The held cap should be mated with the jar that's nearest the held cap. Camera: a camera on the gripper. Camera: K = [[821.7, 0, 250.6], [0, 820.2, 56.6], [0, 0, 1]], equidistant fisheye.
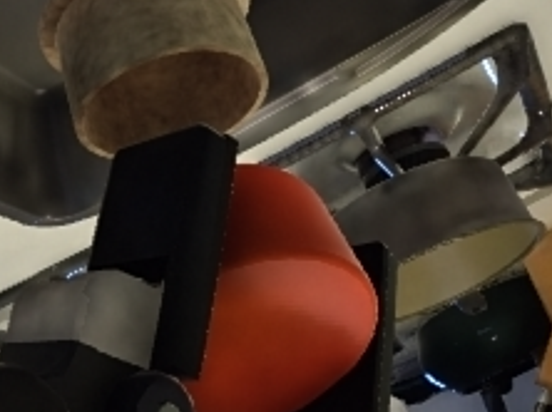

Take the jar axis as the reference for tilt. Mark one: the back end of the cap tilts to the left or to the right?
right

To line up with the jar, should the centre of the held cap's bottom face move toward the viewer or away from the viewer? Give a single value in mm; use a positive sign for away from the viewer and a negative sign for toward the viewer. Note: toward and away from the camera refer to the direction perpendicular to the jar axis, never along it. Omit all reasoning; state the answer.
-2.2

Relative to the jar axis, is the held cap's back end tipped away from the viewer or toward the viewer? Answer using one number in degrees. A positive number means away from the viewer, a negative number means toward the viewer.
-24

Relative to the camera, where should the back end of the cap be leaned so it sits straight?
Away from the camera
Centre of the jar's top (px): x=173, y=109
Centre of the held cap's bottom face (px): x=214, y=261
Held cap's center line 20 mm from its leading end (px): x=248, y=343
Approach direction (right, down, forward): [-0.29, -0.79, 0.55]
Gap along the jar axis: 31.1 mm
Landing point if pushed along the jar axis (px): x=170, y=116
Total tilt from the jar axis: 24°
